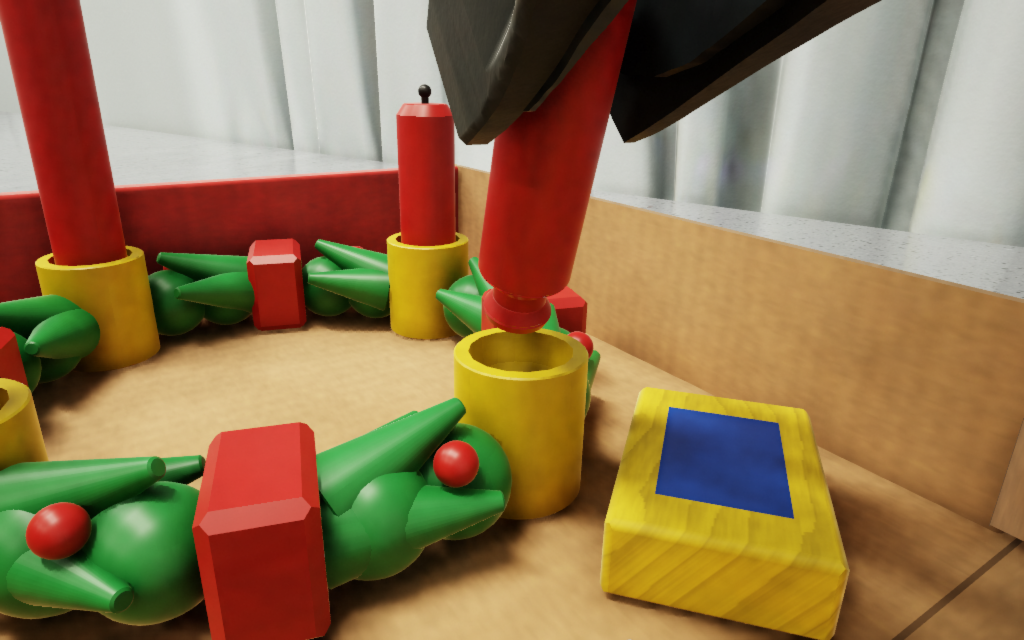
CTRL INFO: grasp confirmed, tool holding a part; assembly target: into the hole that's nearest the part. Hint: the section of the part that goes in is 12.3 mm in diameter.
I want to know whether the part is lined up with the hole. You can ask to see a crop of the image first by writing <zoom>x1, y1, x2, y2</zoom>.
<zoom>300, 20, 680, 400</zoom>
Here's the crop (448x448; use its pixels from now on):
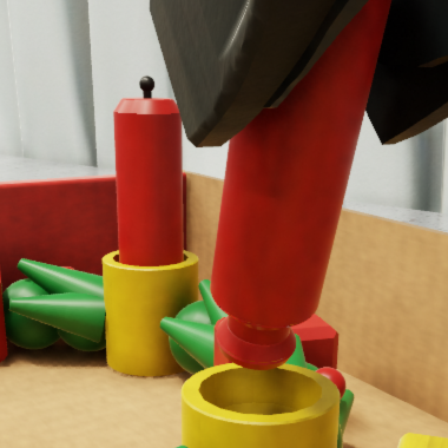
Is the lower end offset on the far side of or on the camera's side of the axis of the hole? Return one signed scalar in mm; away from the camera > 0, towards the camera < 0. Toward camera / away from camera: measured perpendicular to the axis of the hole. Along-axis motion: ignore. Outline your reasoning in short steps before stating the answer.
Lower end at (254, 347), hole at (260, 389)
Gap along the axis ≈ 5.3 mm
Pushed straight in, it lands at (253, 379)
Its miss has a component of 9.4 px away from the camera
Scale that way ≈ 2.49 px/mm
Offset = 9.4 / 2.49 = 3.8 mm
Final answer: 3.8
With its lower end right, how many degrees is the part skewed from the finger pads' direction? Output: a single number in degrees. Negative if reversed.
0
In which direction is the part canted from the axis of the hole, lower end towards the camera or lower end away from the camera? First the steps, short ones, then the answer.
If it were straight, the part would be seen about 70° from end-on
It's seen about 52° from end-on
Its top leans 70 - 52 = 18° towards the camera, so its lower end points away from the camera
Final answer: Away
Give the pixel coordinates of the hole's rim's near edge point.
(260, 414)
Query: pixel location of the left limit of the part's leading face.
(215, 342)
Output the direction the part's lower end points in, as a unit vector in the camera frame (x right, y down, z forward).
[-0.14, 0.77, 0.62]
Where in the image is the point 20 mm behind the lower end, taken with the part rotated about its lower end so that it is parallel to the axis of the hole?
(257, 217)
